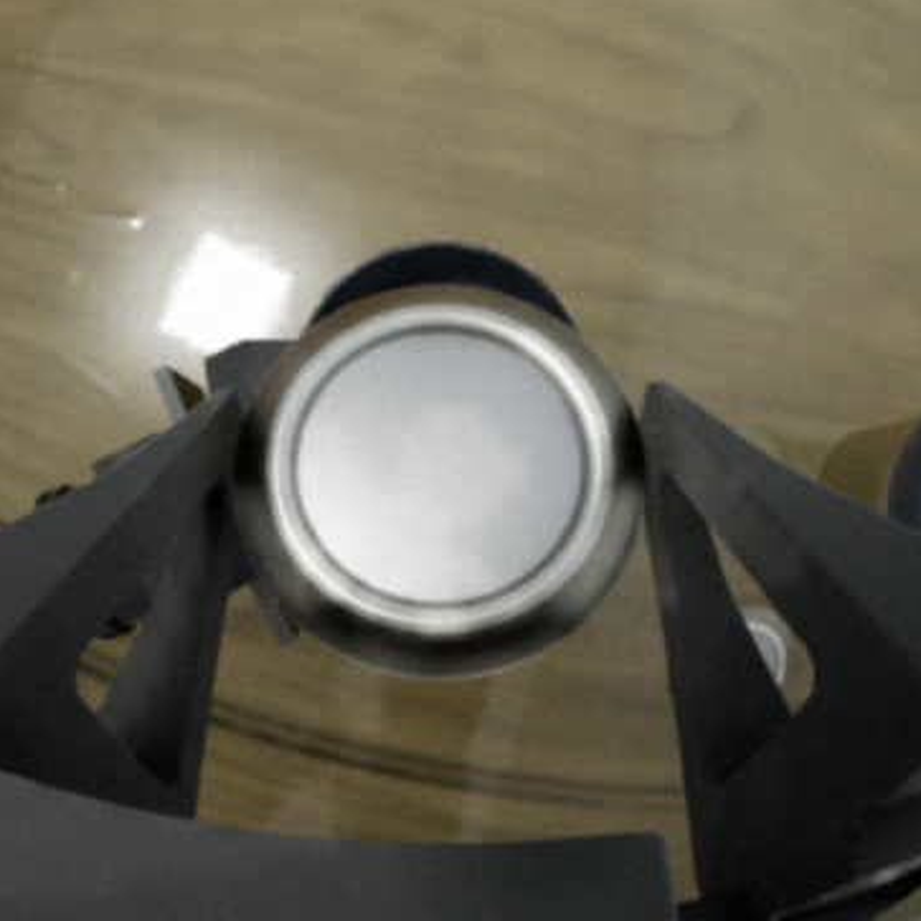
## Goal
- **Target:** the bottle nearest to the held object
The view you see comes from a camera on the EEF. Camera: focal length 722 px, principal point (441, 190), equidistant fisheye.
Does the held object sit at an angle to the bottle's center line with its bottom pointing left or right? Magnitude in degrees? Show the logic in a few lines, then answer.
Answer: Bottom at (439, 479)
10 mm back along its center line: (439, 464)
If it were straight, that would be at (438, 484)
The difference has a component of 0.6 px right
At about 6.96 px/mm, that's 0.6 / 6.96 = 0.1 mm
Its top leans asin(0.1 / 10) = 1° that way, so its bottom points left
=> Left, 1 degree
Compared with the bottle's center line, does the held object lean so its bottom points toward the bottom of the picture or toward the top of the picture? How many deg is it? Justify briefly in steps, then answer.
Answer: Bottom at (439, 479)
10 mm back along its center line: (439, 464)
If it were straight, that would be at (438, 484)
The difference has a component of 19.3 px toward the top of the picture
At about 6.77 px/mm, that's 19.3 / 6.77 = 2.9 mm
Its top leans asin(2.9 / 10) = 17° that way, so its bottom points toward the bottom of the picture
=> Down, 17 degrees
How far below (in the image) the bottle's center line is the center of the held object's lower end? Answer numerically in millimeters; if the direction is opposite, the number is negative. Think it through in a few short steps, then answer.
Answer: Bottom at (439, 479), bottle at (439, 386)
Gap along the axis ≈ 25.0 mm
Pushed straight on, it lands at (441, 470)
Its miss has a component of 83.4 px toward the bottom of the picture
Scale that way ≈ 5.12 px/mm
Offset = 83.4 / 5.12 = 16.3 mm
=> 16.3
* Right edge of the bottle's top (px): (592, 383)
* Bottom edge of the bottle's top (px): (439, 538)
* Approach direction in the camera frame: [0.01, 0.32, 0.95]
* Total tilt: 17 degrees
